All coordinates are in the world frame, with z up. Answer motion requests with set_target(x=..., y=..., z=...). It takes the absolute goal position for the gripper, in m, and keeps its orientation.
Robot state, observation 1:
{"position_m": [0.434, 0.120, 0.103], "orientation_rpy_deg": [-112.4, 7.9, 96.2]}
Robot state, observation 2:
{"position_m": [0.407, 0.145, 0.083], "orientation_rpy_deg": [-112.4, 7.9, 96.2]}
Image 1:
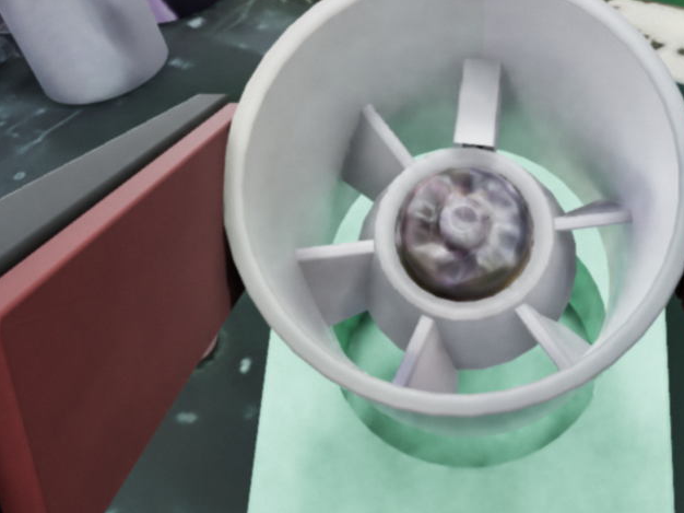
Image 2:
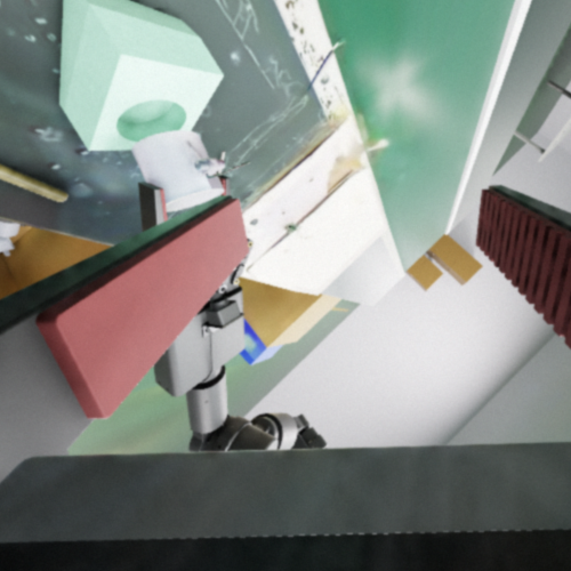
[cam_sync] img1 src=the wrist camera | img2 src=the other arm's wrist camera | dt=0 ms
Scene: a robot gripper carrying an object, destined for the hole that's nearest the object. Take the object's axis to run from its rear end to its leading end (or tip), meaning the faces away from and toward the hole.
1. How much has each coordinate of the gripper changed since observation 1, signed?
[-0.027, 0.025, -0.020]

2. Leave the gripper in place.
set_target(x=0.407, y=0.145, z=0.083)
